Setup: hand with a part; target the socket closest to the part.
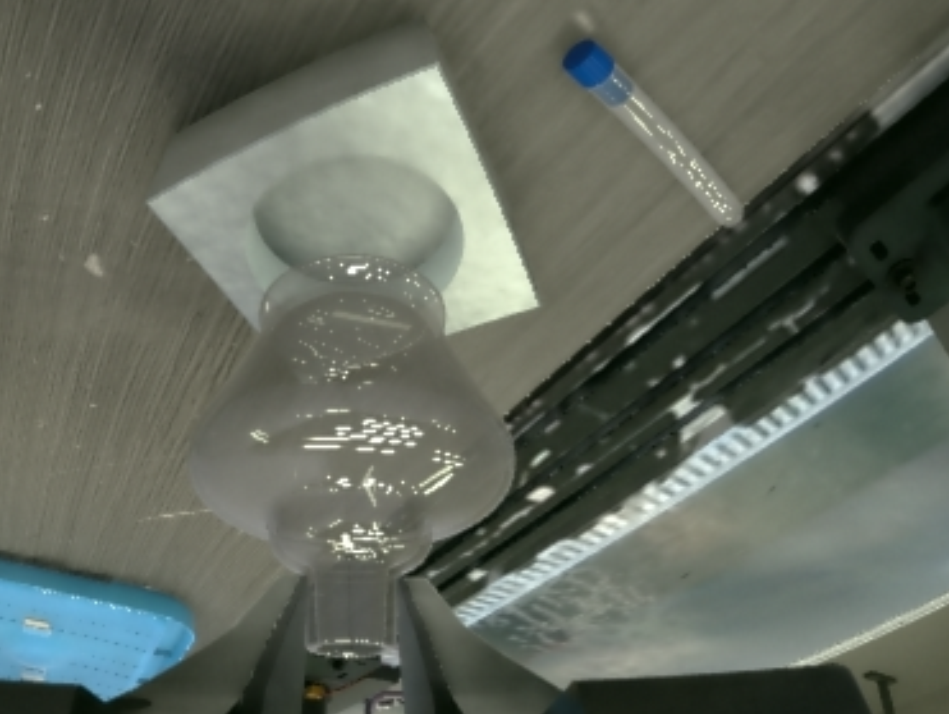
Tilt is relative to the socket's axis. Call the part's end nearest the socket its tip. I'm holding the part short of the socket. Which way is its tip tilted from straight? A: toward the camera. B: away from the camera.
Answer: A

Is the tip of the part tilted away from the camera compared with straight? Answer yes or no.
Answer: no

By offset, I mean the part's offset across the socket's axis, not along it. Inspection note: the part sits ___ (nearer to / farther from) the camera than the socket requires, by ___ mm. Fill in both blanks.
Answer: Farther from, 8.2 mm
